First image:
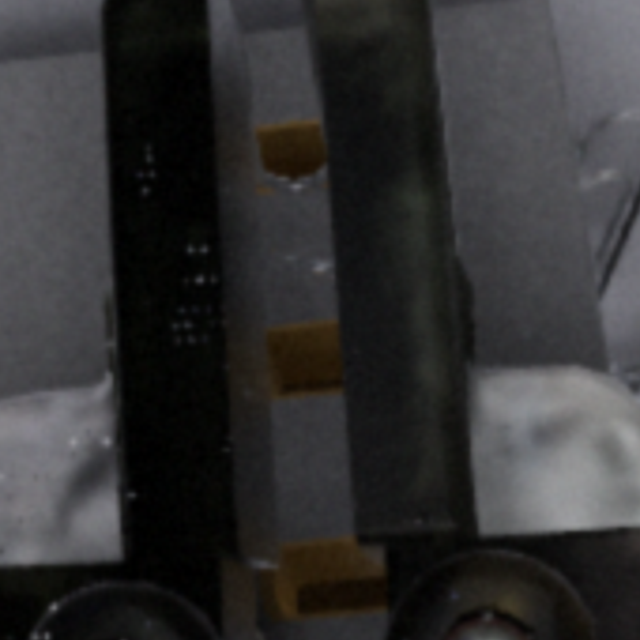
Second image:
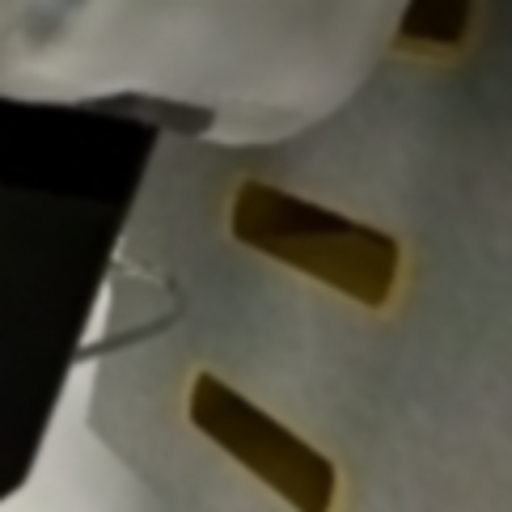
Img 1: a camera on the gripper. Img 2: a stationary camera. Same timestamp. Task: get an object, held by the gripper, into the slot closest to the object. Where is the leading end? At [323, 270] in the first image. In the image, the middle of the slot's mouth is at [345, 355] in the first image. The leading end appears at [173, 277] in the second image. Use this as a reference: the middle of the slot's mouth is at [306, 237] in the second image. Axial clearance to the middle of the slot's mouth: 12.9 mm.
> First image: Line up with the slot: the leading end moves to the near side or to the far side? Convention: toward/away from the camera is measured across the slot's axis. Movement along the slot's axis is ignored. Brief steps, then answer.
The first image: leading end at [323, 270], slot at [345, 355]
The second image: leading end at [173, 277], slot at [306, 237]
Let g be the gap along the axis, d the offset away from the first image's camera, and s the offset to the right in the first image
s ≈ 0.4 mm
In the first image it looks 6.9 mm out along the axis: 0.34 g + 0.94 d = 6.9
In the second image it looks 9.3 mm out along the axis: 0.66 g + 0.18 d + 0.73 s = 9.3
Solving: g = 12.9 mm, d = 2.7 mm
Answer: Near side
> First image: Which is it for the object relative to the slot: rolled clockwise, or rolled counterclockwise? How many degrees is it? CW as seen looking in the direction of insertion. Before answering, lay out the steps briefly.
Across its leading end, its midline runs from [282, 274] to [365, 266]
Matched to the slot, that would run from [282, 275] to [365, 266]
So it's rolled about 1° clockwise
Answer: Clockwise, 1°
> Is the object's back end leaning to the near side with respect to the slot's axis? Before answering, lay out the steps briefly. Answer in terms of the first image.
Leading end at [323, 270]
20 mm back along its center line: [292, 103]
If it were straight, that would be at [291, 167]
The difference has a component of 65.2 px to the far side
At about 12.78 px/mm, that's 65.2 / 12.78 = 5.1 mm
Its back end leans asin(5.1 / 20) = 15° that way, so its leading end points to the near side
Answer: No
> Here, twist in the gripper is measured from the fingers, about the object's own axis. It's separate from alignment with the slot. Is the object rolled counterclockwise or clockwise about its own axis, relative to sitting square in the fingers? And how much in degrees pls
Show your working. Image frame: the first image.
Across its leading end, its midline runs from [282, 274] to [365, 266]
Square in the fingers, that would run from [282, 274] to [365, 267]
So it's rolled about 1° counterclockwise
Answer: Counterclockwise, 1°
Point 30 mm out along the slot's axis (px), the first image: [302, 218]
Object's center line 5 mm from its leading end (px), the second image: [117, 295]
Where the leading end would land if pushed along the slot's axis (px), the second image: [300, 268]
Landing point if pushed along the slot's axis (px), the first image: [341, 325]
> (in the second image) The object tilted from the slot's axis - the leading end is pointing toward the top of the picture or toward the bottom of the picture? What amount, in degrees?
Up, 13°
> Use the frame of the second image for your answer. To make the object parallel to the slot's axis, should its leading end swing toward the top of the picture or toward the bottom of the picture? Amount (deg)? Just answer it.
Down, 13°
